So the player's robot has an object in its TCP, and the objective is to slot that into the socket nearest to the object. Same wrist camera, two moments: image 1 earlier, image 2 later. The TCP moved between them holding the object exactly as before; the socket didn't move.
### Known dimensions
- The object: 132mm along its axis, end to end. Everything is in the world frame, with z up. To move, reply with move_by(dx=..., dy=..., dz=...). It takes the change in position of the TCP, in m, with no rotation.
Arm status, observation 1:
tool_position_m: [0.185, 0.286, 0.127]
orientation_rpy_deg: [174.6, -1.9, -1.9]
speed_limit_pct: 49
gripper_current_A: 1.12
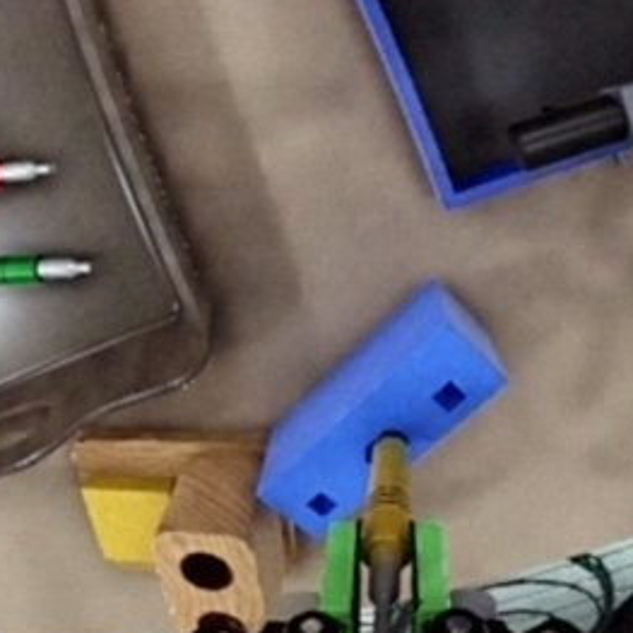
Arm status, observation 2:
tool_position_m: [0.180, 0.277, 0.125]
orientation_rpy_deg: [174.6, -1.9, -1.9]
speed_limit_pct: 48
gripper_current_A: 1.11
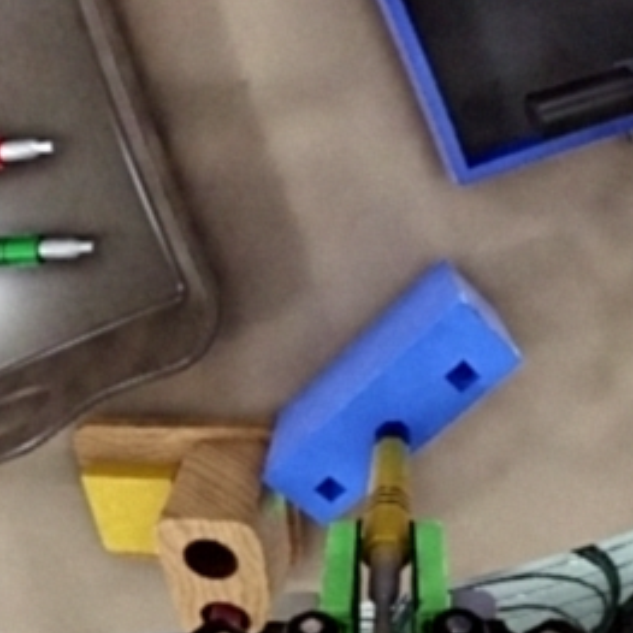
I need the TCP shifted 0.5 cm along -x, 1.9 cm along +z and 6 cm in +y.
move_by(dx=-0.005, dy=0.060, dz=0.019)

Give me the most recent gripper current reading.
1.11 A
